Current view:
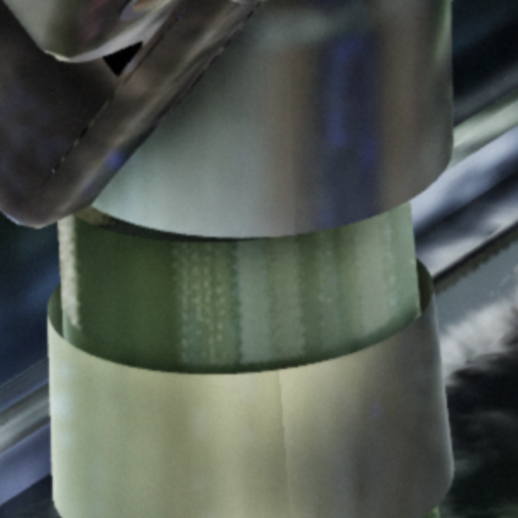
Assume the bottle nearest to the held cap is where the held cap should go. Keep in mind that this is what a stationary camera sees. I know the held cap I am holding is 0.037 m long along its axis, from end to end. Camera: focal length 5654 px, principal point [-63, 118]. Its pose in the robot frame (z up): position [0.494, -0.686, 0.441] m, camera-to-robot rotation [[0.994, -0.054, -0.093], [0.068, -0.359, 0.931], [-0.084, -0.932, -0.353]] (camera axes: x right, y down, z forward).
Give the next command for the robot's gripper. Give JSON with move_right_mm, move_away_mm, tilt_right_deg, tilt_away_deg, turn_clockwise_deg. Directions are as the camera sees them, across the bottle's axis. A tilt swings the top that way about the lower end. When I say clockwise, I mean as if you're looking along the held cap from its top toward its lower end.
{"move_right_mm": -1.8, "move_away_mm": 4.7, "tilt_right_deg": -2, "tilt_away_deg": 5, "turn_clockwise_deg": 0}

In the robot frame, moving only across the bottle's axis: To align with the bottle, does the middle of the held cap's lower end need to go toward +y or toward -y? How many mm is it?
+y, 5 mm

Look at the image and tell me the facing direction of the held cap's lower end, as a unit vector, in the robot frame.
[-0.03, 0.08, -1.00]

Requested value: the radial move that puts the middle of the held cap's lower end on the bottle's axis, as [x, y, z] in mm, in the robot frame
[-2.0, 4.6, 0.0]

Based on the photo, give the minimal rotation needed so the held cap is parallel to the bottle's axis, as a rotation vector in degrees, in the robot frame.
[-5, -2, 0]

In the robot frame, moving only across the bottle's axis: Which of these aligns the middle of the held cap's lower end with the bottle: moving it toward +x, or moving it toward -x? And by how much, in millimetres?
-x, 2 mm

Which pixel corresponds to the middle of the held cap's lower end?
[252, 147]

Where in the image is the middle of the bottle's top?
[231, 175]

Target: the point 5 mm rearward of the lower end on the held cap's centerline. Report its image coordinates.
[250, 88]

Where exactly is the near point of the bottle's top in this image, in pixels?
[235, 241]

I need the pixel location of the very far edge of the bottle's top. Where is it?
[227, 112]

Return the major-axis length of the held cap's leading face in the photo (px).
400 px

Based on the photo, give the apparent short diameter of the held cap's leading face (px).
174 px

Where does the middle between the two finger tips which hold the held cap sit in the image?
[133, 50]

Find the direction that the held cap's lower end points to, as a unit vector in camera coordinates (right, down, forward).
[0.06, 0.90, 0.43]

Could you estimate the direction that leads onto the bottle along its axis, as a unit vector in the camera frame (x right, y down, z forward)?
[0.08, 0.93, 0.35]

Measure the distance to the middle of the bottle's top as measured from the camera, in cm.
44.2 cm

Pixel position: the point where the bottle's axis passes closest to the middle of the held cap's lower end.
[227, 127]

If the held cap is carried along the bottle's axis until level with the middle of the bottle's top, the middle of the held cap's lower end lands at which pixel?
[256, 195]

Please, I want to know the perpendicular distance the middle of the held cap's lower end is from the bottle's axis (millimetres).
5 mm
